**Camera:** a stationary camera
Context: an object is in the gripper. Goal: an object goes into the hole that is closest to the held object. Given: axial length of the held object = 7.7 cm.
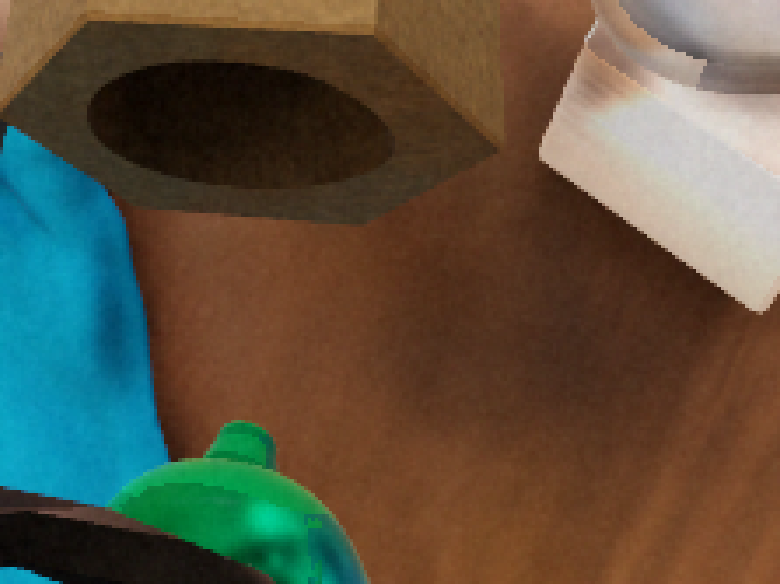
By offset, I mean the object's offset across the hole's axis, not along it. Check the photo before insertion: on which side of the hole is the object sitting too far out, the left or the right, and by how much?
The right, 2 mm
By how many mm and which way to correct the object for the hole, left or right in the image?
2 mm left
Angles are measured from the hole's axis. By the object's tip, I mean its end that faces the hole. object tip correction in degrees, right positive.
-3
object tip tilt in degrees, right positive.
3
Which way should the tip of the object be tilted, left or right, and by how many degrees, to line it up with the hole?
Left, 3 degrees
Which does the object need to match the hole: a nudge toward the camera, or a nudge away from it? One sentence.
It needs a nudge toward the camera.
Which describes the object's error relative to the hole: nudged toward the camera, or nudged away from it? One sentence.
It's nudged away from the camera.
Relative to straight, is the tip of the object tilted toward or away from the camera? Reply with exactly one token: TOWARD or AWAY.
TOWARD
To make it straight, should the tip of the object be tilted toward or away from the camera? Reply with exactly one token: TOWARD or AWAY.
AWAY
